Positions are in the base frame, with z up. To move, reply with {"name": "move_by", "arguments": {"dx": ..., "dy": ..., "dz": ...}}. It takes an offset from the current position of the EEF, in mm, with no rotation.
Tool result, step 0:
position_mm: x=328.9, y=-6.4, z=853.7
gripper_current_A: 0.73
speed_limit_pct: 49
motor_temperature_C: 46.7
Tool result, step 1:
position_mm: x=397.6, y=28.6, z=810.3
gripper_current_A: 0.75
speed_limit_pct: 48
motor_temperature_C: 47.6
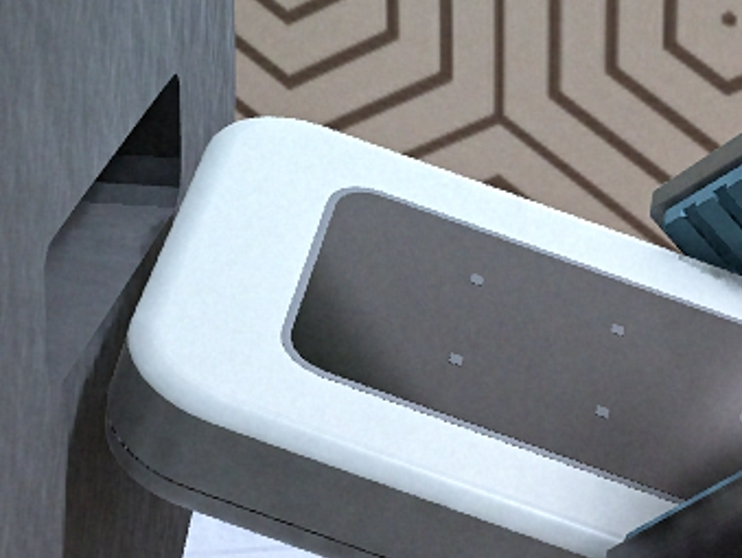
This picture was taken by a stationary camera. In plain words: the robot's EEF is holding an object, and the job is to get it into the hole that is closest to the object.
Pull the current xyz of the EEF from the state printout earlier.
x=397.6, y=28.6, z=810.3

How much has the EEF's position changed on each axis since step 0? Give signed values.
x=68.7, y=35.0, z=-43.4

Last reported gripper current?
0.75 A
